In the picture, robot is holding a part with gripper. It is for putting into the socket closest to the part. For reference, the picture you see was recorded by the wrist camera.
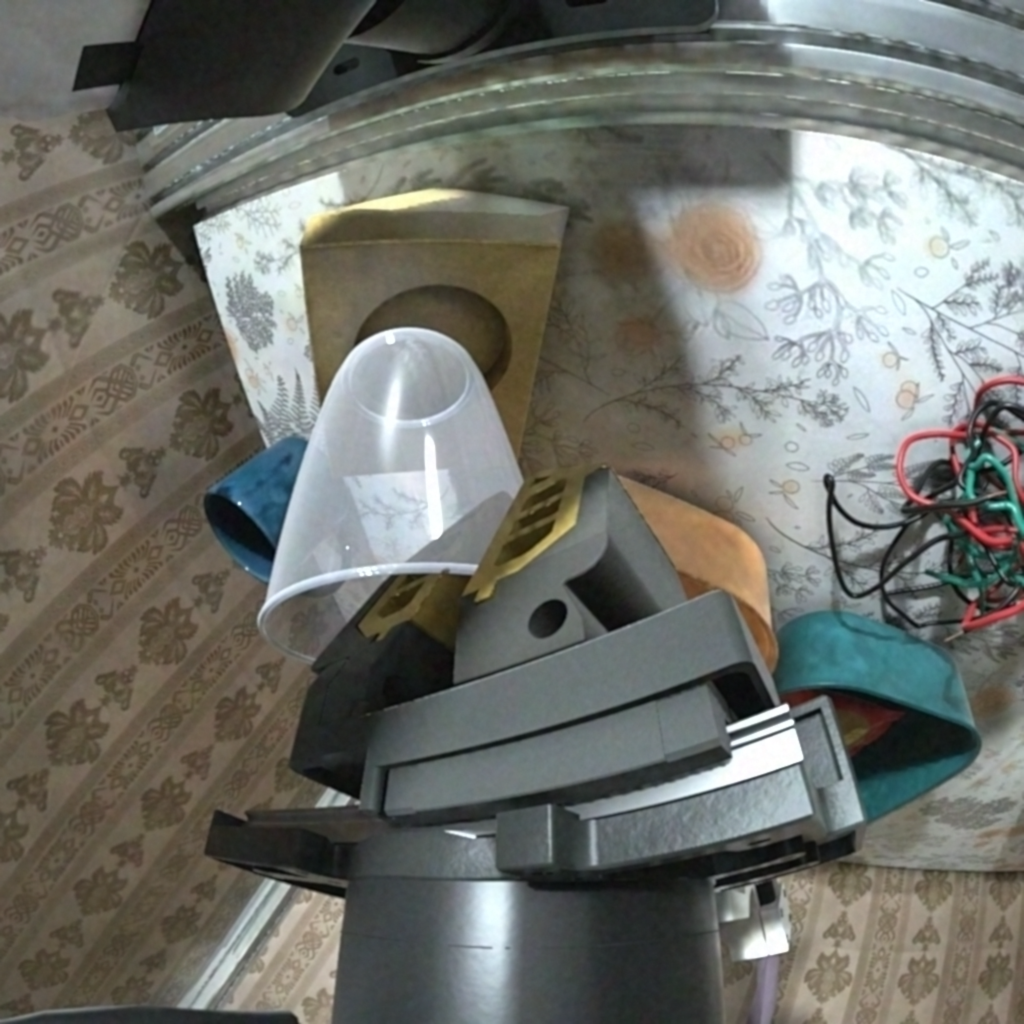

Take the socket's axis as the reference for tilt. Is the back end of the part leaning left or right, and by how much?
Left, 4°
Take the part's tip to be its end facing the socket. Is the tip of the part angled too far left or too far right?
Too far right
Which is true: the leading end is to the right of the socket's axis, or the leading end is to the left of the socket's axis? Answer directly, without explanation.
left
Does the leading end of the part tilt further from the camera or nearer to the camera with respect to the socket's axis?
nearer
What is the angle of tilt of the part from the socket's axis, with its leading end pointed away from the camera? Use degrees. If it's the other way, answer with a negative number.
-6
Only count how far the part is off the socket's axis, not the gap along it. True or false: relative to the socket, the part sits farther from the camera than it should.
True
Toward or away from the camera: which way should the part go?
Toward the camera
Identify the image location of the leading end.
(408, 379)
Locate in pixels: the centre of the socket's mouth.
(433, 356)
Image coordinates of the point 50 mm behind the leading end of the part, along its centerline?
(409, 492)
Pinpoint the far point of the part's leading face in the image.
(416, 424)
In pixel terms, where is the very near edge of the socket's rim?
(426, 285)
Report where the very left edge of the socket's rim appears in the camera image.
(353, 367)
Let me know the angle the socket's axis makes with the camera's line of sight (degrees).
35°
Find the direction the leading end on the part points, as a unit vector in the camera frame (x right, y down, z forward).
[-0.13, -0.85, 0.52]
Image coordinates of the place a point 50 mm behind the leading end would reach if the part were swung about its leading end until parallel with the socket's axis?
(419, 481)
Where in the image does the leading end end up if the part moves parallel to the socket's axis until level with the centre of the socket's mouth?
(407, 372)
